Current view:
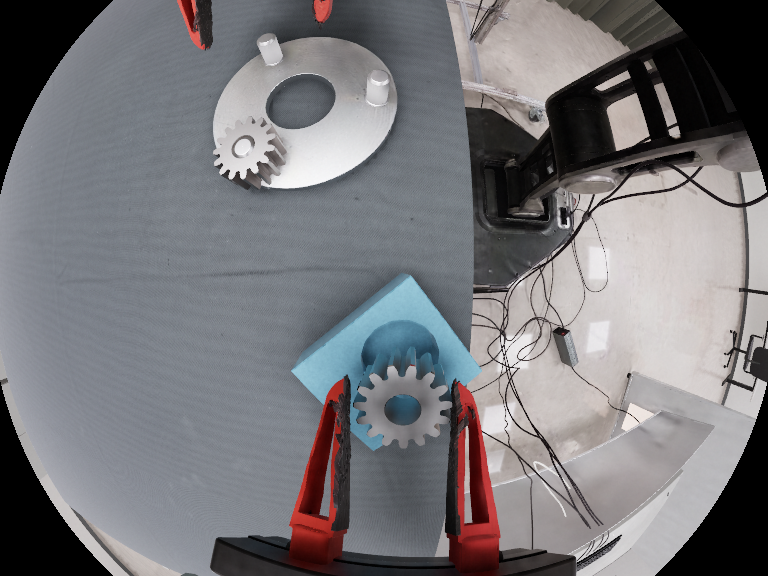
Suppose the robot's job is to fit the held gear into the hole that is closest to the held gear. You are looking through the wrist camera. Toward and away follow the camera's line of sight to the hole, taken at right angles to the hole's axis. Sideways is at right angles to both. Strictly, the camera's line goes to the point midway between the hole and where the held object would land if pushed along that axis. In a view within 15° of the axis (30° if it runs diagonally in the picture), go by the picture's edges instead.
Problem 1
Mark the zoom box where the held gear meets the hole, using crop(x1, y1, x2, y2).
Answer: crop(310, 280, 510, 480)
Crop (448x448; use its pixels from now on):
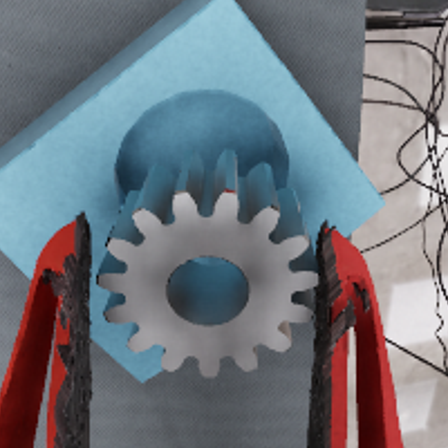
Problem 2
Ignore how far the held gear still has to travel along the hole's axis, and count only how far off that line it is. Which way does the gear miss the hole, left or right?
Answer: left
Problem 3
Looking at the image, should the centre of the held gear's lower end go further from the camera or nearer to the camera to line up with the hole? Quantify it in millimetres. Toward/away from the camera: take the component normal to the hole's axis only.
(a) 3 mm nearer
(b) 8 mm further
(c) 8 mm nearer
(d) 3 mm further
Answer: c
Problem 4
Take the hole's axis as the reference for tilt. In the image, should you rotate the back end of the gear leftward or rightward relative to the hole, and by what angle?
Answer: Rightward, 10°
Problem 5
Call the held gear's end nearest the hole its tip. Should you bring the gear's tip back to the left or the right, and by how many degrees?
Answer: The left, 10°
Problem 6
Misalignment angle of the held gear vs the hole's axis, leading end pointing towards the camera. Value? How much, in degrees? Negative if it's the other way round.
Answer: -4
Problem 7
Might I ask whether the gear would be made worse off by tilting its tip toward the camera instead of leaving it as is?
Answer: No
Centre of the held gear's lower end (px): (211, 236)
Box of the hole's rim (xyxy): [113, 89, 288, 253]
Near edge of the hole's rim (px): (172, 95)
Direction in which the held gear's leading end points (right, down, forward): [0.10, -0.08, 0.99]
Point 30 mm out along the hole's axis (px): (224, 225)
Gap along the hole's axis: 18 mm
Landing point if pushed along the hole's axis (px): (201, 206)
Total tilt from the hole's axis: 11 degrees
